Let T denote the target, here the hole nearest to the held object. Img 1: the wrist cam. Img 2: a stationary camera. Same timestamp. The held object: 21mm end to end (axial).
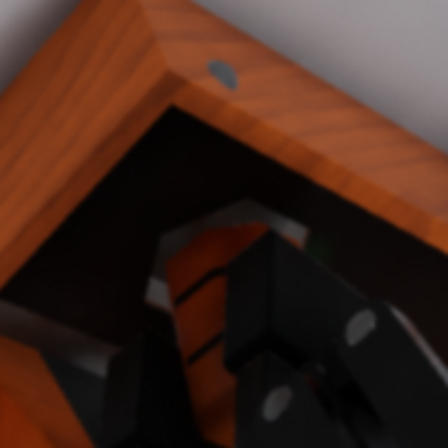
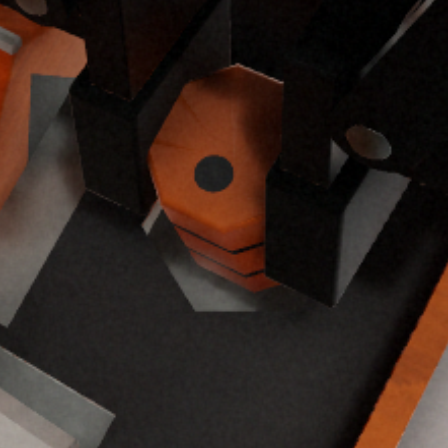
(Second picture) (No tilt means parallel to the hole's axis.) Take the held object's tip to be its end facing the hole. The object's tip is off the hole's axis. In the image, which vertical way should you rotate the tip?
Up
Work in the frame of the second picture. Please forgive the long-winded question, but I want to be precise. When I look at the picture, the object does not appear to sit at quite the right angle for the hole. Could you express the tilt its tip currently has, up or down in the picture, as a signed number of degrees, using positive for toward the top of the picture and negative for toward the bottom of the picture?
-4.5°
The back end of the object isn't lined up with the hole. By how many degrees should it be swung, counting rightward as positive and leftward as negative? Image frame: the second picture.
+7.0°
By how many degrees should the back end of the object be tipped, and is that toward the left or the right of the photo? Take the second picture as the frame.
7.0°, toward the right.
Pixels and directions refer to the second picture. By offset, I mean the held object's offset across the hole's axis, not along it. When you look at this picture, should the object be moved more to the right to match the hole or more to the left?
left
